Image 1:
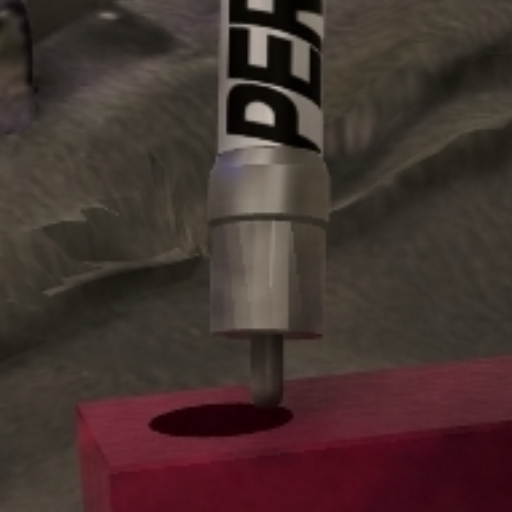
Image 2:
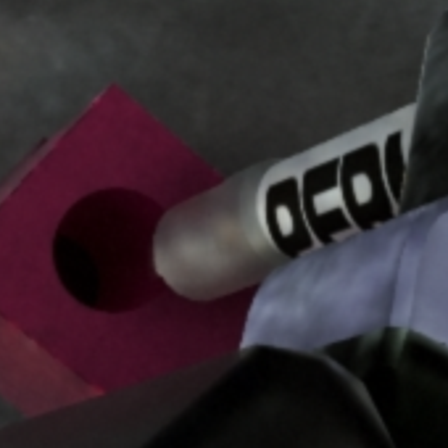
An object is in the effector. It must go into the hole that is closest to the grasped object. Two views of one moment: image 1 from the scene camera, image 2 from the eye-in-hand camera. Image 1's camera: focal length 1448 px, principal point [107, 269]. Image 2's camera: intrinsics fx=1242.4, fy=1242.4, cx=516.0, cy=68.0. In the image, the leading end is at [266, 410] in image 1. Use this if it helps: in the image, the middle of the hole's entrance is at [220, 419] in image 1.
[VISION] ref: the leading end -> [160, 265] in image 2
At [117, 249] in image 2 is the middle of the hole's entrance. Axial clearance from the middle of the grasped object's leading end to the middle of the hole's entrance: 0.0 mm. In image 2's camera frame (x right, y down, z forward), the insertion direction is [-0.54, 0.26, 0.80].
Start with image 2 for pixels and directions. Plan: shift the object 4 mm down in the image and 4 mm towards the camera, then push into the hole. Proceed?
Not yet. That move goes the wrong way. Swing the object's tail end 16° towards the camera, pivoting on its leading end. Move the object 4 mm up in the image and 4 mm towards the camera. Then guide it straight in.
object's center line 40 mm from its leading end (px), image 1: [270, 27]
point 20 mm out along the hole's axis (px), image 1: [205, 219]
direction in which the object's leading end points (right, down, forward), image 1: [-0.03, 0.99, -0.14]
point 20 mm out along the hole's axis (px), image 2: [172, 222]
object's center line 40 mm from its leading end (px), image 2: [389, 173]
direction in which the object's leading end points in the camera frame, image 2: [-0.73, 0.32, 0.60]
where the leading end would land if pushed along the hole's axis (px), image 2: [160, 265]
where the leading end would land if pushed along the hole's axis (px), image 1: [266, 410]
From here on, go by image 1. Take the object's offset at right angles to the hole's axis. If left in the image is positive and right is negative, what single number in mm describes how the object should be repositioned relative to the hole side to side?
+5 mm
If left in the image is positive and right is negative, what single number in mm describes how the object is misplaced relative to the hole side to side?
-5 mm
